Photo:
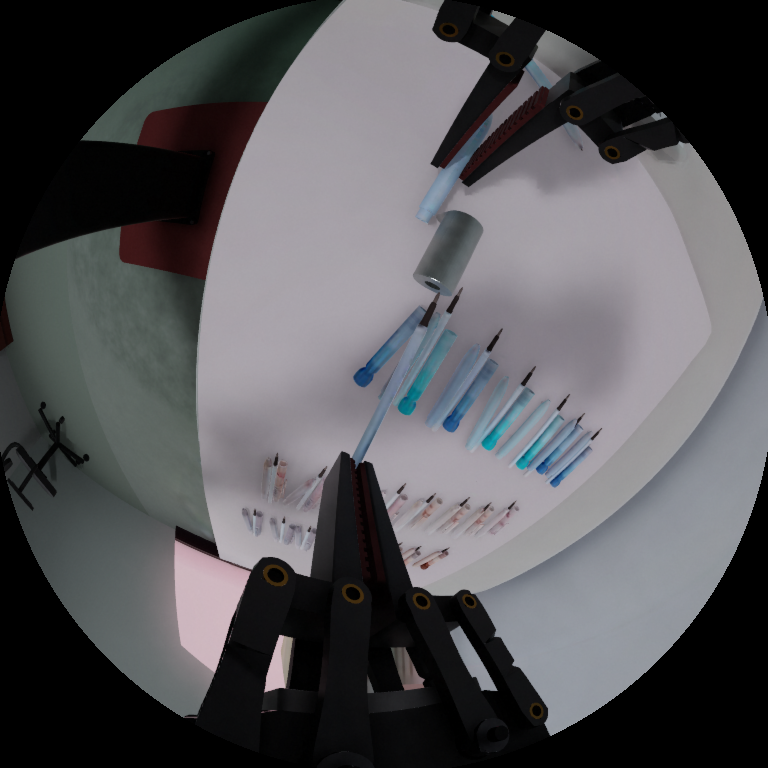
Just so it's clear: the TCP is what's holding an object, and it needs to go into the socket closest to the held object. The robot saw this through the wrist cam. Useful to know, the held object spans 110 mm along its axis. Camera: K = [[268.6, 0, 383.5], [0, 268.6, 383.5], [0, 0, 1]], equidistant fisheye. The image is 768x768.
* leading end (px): (439, 292)
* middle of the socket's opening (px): (432, 285)
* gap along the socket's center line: 1.7 mm
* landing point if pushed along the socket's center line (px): (440, 289)
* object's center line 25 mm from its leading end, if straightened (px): (418, 334)

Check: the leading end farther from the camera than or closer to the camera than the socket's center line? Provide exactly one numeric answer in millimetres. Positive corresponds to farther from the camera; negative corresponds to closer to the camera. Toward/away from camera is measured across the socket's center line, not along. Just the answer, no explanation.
-1.1

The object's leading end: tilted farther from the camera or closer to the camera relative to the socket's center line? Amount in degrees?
8 deg farther

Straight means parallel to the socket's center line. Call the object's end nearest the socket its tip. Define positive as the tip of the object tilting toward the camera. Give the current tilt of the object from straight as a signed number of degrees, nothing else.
-8
